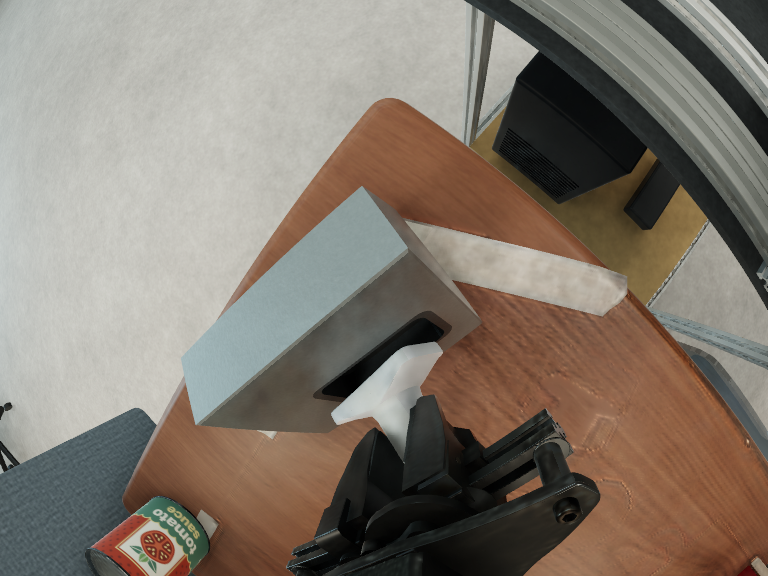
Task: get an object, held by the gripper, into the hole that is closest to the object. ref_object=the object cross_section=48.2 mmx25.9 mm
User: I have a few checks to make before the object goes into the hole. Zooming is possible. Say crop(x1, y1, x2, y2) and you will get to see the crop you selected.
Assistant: crop(230, 210, 490, 470)
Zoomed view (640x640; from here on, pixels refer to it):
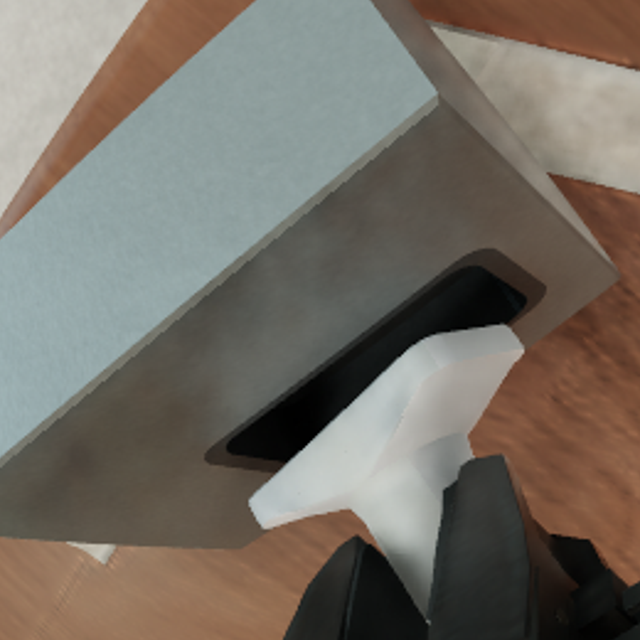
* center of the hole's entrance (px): (380, 376)
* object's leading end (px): (374, 417)
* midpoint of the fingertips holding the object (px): (453, 546)
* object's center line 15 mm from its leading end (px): (423, 496)
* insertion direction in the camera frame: [-0.45, -0.72, 0.53]
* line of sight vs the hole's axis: 67.5°
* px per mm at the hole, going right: 6.2
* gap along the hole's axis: 5.6 mm
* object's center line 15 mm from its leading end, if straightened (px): (417, 497)
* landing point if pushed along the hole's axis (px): (358, 389)

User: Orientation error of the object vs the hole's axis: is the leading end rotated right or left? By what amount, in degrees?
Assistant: left, 3.4°

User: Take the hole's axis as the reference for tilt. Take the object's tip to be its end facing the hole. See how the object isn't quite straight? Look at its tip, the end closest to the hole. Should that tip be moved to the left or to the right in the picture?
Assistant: Right

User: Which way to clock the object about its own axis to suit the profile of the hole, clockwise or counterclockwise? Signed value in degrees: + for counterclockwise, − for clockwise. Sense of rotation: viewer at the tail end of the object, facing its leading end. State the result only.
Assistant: -17.1

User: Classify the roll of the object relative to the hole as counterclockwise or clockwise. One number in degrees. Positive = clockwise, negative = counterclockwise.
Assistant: -17.1

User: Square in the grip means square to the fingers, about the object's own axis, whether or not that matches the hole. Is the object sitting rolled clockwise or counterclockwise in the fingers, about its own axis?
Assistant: counterclockwise

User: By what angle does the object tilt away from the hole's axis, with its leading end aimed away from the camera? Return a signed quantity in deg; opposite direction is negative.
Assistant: -5.9
